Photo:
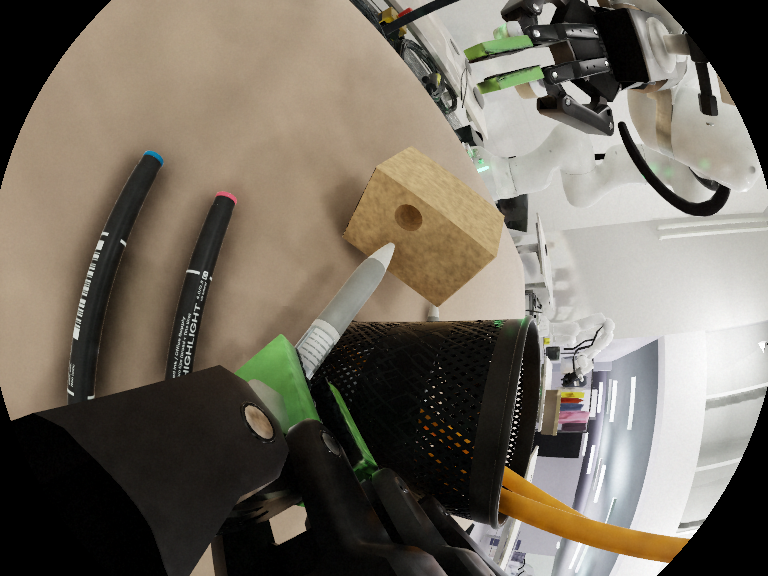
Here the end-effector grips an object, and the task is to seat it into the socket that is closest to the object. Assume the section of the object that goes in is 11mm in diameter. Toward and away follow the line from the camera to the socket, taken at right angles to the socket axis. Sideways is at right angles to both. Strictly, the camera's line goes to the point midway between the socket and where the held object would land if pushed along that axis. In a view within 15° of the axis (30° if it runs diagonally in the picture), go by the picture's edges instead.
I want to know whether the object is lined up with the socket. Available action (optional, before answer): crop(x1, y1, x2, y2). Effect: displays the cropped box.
crop(320, 180, 460, 320)
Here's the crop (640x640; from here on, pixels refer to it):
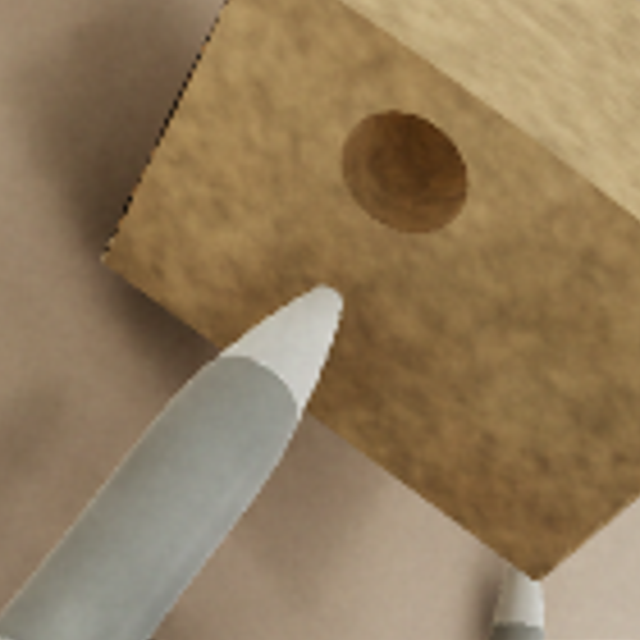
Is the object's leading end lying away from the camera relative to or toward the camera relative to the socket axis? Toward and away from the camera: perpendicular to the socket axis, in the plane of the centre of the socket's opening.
Away
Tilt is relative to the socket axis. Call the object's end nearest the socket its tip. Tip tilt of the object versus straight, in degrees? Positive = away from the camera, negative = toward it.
-5°
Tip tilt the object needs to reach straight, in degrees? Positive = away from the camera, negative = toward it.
+5°
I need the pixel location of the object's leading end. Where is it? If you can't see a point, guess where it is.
(328, 298)
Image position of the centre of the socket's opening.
(403, 173)
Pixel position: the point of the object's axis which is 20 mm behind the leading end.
(227, 426)
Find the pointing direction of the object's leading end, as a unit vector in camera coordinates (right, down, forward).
[0.46, -0.67, 0.59]
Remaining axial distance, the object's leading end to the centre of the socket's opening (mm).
14 mm
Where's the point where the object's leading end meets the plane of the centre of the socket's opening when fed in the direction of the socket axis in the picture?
(383, 230)
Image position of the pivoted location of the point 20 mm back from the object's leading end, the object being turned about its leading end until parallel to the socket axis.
(233, 416)
